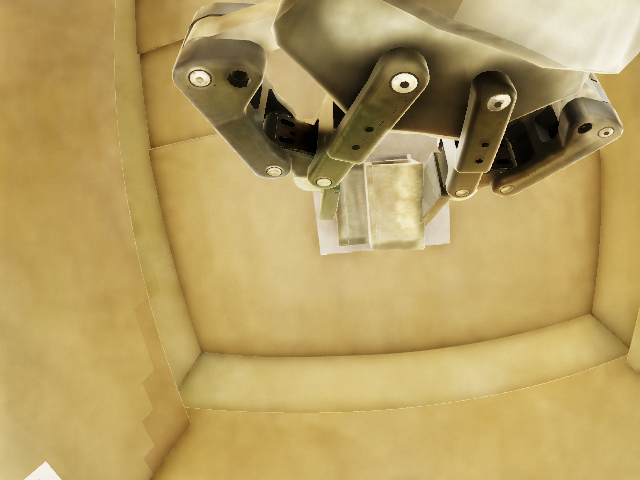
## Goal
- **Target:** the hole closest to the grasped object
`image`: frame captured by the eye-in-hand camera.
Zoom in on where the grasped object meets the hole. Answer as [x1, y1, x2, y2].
[290, 140, 470, 320]
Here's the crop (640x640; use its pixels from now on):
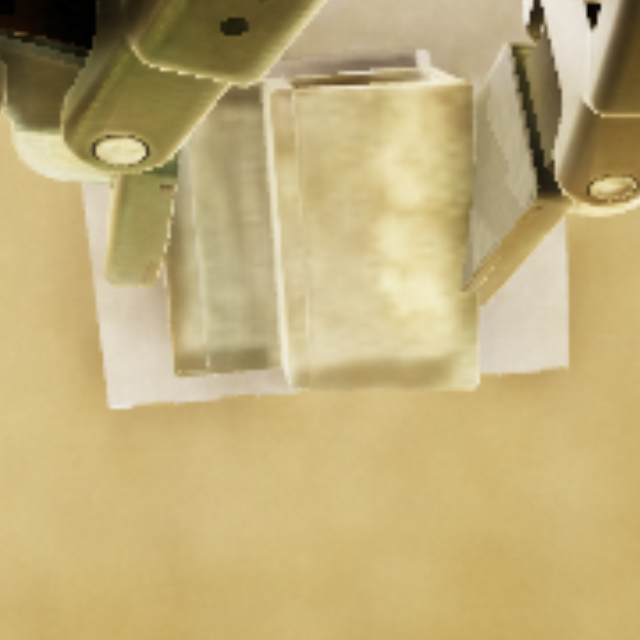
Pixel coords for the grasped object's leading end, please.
(302, 220)
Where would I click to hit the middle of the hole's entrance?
(307, 195)
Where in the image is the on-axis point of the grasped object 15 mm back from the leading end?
(320, 248)
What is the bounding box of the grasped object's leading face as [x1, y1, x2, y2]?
[145, 64, 442, 371]
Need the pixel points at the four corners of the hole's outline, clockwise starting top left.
(158, 72), (428, 48), (445, 316), (187, 339)
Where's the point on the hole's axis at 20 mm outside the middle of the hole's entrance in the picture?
(317, 217)
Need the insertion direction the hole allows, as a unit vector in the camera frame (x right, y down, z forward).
[0.09, -0.29, 0.95]
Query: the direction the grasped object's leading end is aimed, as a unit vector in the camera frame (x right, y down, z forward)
[0.00, -0.35, 0.94]
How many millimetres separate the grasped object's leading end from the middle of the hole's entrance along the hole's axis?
Unclear when looking along the axis: about 10 to 30 mm. A side view would help.
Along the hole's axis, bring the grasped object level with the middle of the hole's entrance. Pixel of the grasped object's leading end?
(294, 200)
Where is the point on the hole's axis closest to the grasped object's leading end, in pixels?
(316, 215)
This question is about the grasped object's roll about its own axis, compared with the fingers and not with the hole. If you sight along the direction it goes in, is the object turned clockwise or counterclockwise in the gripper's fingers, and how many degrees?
Counterclockwise, 9.6 degrees
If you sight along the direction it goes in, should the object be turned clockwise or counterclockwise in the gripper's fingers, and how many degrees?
Clockwise, 9.6 degrees
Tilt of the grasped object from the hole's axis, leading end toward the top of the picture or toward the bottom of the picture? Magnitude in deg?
Up, 4.0°
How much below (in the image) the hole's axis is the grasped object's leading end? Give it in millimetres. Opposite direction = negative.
0.9
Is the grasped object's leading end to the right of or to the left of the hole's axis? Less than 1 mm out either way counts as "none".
Left
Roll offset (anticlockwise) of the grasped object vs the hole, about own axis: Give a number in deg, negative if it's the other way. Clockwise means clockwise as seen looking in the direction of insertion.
-0.6
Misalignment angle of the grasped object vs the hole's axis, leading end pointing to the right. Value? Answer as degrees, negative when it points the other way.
-5.5
